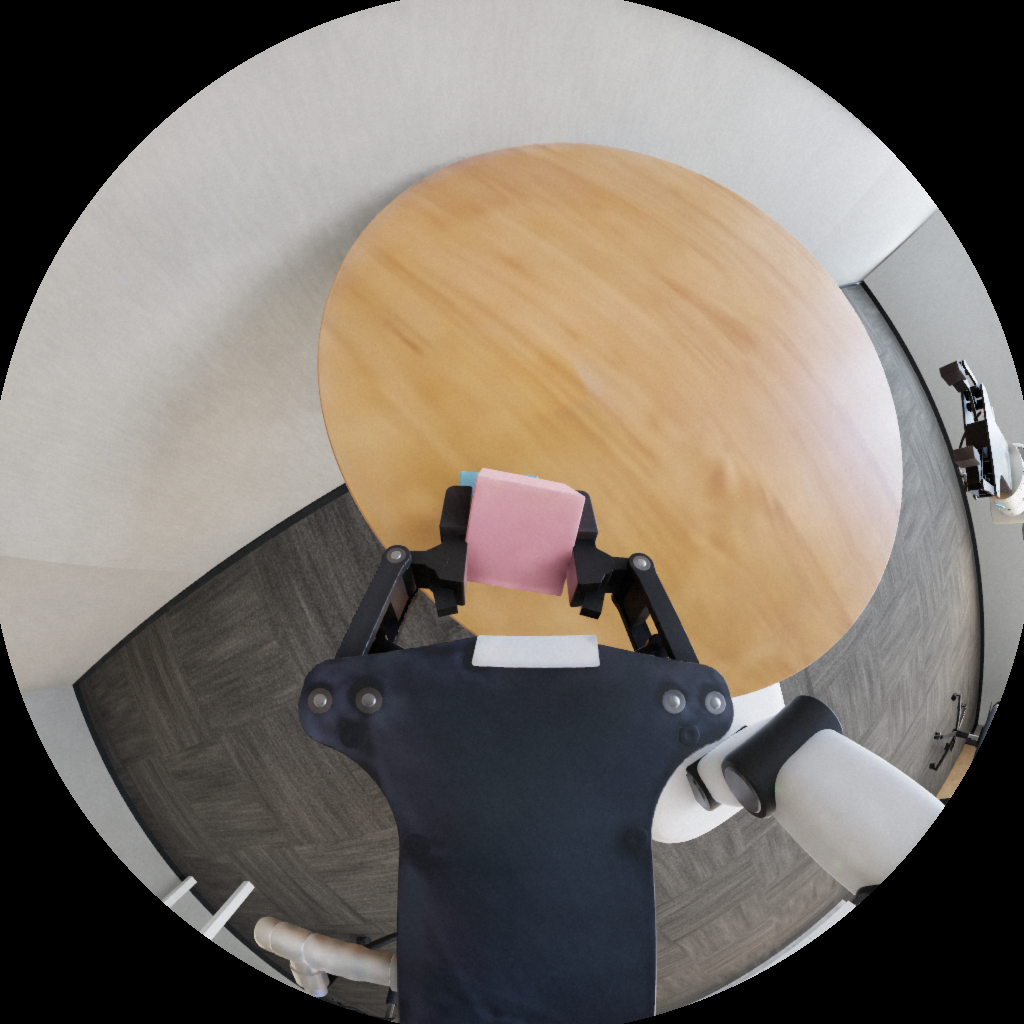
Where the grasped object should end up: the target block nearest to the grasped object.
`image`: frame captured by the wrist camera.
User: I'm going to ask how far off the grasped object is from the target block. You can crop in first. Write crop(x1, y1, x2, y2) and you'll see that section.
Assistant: crop(380, 370, 610, 600)
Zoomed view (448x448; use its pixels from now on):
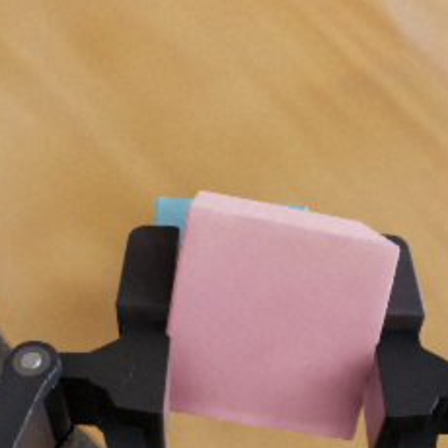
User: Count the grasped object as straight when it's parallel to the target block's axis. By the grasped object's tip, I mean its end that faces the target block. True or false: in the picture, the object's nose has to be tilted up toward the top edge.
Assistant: False
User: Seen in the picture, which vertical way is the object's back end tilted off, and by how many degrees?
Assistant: Down, 20°
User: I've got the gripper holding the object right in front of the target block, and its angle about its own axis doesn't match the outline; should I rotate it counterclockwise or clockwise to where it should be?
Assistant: Rotate it 7° counterclockwise.
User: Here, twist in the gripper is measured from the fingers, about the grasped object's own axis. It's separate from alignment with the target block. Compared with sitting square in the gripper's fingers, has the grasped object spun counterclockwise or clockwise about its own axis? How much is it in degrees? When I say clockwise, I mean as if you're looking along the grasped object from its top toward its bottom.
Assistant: 8° clockwise
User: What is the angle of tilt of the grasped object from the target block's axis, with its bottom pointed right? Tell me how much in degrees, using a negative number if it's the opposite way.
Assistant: 0
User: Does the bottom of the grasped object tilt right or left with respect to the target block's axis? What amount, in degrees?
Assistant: 0°
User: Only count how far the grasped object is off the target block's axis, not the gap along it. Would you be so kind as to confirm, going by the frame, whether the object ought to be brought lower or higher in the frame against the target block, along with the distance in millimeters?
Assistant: Higher, 3 mm
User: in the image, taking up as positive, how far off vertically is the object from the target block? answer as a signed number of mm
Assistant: -3 mm
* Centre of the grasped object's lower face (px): (264, 286)
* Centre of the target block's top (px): (227, 276)
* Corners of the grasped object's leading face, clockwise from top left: (197, 189), (362, 221), (326, 377), (169, 349)
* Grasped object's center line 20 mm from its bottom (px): (271, 313)
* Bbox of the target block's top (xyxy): [143, 195, 308, 359]
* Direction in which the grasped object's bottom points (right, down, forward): [-0.04, -0.19, 0.98]
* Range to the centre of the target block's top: 13.5 cm
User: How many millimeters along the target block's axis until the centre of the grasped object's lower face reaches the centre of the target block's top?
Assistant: Can't tell exactly when looking along the axis: about 0 to 11 mm. A side view would help.
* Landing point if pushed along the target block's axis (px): (262, 291)
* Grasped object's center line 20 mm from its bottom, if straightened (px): (271, 267)
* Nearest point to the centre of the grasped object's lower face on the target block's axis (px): (227, 269)
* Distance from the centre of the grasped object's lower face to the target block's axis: 7 mm
